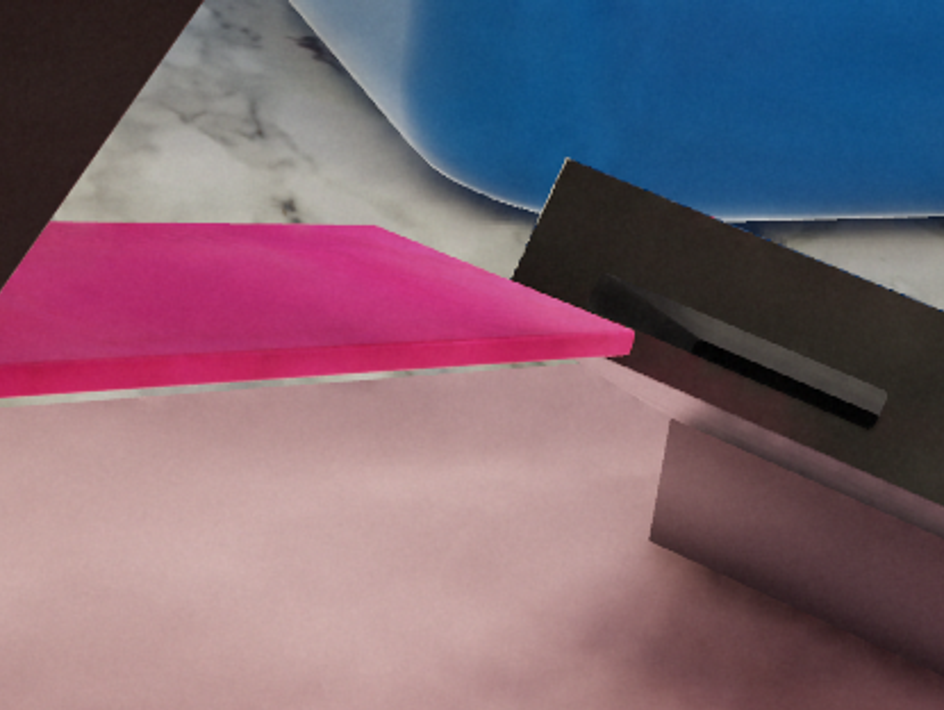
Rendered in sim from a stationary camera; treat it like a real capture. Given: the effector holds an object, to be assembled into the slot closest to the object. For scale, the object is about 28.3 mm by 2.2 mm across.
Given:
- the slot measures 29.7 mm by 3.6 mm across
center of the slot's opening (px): (733, 349)
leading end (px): (501, 288)
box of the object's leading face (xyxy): [371, 224, 638, 355]
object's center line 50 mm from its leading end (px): (90, 298)
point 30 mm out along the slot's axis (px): (600, 253)
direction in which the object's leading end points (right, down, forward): [0.47, -0.13, 0.87]
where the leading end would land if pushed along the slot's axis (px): (560, 325)
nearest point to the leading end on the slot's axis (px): (682, 312)
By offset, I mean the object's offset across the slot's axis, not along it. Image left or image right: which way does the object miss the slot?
Image left
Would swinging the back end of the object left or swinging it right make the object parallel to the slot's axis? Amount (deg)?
right, 10 deg
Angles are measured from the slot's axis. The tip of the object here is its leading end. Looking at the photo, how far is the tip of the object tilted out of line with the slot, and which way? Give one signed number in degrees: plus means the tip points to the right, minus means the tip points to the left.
10°
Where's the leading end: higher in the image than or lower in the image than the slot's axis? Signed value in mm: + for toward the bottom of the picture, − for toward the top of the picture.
-3.6
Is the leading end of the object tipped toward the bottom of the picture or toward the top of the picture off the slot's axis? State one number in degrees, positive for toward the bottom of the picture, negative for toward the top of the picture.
-15
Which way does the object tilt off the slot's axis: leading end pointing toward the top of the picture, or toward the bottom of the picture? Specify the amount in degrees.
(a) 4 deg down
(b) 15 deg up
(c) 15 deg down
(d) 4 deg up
b
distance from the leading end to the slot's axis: 16.9 mm
